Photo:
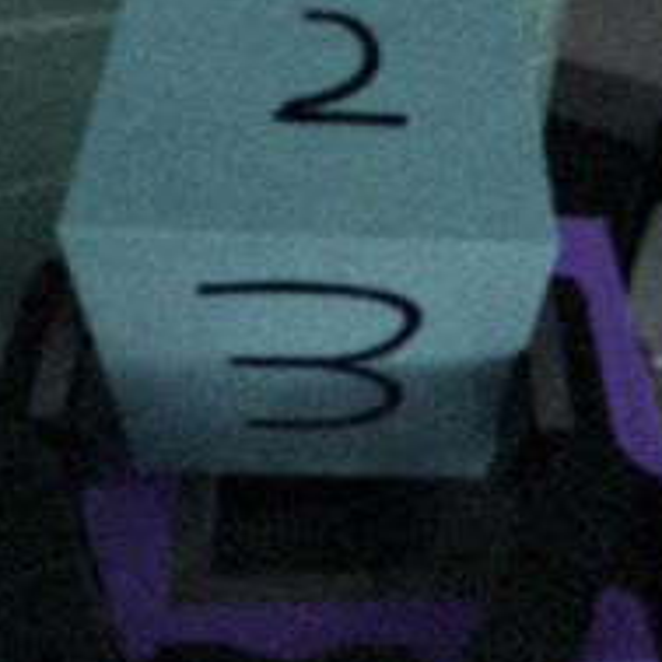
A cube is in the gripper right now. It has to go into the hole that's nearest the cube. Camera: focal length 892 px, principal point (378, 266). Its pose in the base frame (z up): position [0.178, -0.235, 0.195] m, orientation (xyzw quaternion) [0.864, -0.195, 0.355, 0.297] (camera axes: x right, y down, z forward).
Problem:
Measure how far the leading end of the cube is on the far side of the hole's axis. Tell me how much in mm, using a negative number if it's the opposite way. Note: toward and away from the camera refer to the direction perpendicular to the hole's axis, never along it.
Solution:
14.9

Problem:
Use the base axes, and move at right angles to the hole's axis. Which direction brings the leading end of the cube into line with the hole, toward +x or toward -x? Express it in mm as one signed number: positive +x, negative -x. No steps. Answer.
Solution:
-2.1

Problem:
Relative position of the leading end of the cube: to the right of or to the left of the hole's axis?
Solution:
Left

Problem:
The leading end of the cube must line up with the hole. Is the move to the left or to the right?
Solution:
Right

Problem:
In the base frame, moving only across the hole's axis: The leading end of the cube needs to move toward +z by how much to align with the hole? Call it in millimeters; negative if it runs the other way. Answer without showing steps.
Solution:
19.1

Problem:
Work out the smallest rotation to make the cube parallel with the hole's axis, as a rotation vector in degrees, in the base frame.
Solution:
[-2, 0, -1]

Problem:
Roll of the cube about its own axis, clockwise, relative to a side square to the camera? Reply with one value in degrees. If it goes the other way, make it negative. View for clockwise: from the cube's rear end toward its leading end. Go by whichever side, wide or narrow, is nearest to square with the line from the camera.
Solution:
2

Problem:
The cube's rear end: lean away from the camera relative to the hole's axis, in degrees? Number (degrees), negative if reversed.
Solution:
-2

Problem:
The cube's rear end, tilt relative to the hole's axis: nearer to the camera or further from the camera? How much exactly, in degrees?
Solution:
2 deg nearer
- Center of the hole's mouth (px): (380, 395)
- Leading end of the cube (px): (319, 322)
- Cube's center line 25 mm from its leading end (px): (319, 247)
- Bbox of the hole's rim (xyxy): [198, 259, 575, 574]
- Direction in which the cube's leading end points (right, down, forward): [-0.05, 0.62, 0.78]
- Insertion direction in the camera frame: [-0.03, 0.65, 0.76]
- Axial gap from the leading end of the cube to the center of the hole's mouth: 4.9 mm
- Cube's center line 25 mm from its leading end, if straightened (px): (316, 243)
